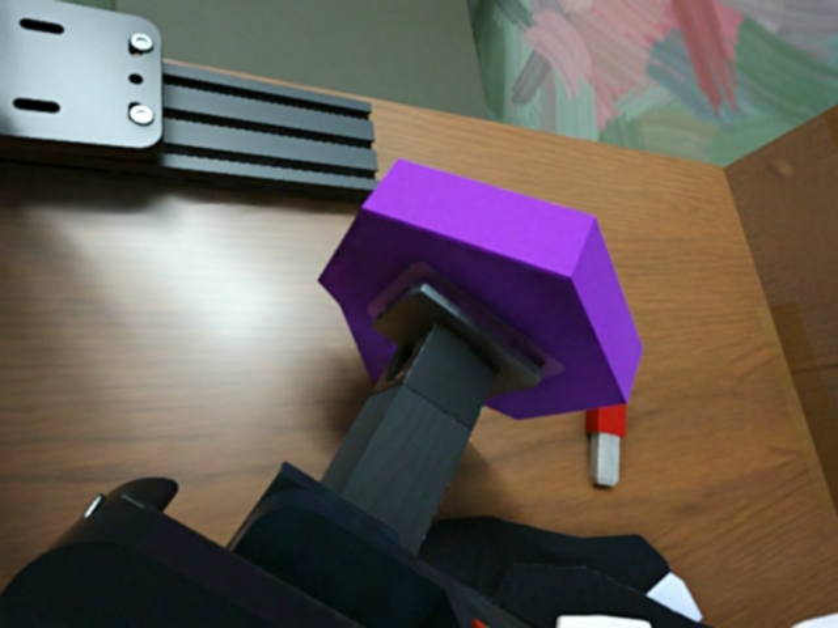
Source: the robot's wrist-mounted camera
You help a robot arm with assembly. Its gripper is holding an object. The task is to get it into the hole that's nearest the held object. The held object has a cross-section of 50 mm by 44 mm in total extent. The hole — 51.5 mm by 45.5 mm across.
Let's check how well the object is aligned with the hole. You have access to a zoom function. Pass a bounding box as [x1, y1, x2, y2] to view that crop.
[220, 190, 590, 560]
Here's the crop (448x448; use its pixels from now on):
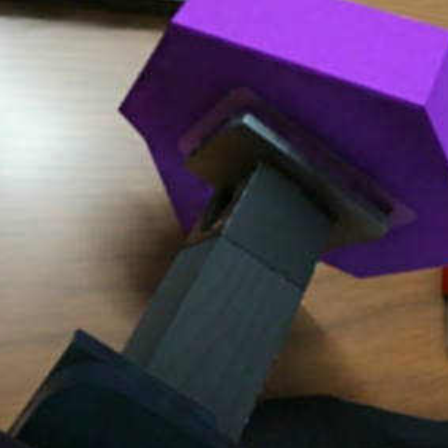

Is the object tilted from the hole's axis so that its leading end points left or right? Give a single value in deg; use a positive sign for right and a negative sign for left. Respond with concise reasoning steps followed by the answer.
Leading end at x=283, y=182
50 mm back along its center line: x=199, y=344
If it were straight, that would be at x=200, y=344
The difference has a component of 0.5 px left
At about 4.09 px/mm, that's 0.5 / 4.09 = 0.1 mm
Its rear end leans asin(0.1 / 50) = 0° that way
Answer: 0

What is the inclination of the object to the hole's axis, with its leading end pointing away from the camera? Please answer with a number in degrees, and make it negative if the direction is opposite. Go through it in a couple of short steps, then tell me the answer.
If it were straight, the object would be seen about 64° from end-on
It's seen about 64° from end-on
Its rear end leans 64 - 64 = 0°
Answer: 0

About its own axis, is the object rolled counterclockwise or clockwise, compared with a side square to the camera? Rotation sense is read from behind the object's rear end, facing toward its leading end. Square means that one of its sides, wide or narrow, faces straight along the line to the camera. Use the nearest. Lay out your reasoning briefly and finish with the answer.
Across its leading end, its midline runs from x=213, y=131 to x=350, y=230
Square to the camera, that would run from x=206, y=142 to x=362, y=223
So it's rolled about 18° clockwise
Answer: clockwise

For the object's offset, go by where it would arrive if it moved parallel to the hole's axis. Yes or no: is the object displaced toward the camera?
Yes

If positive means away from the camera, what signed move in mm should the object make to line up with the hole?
+5.0 mm
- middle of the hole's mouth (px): x=285, y=178
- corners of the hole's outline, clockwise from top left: x=189, y=150, x=247, y=100, x=399, y=211, x=313, y=237
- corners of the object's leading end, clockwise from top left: x=187, y=153, x=246, y=104, x=398, y=217, x=311, y=241
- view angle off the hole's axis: 63°
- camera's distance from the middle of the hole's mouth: 17.1 cm
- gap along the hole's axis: 3.9 mm
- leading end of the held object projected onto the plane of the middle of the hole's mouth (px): x=289, y=171
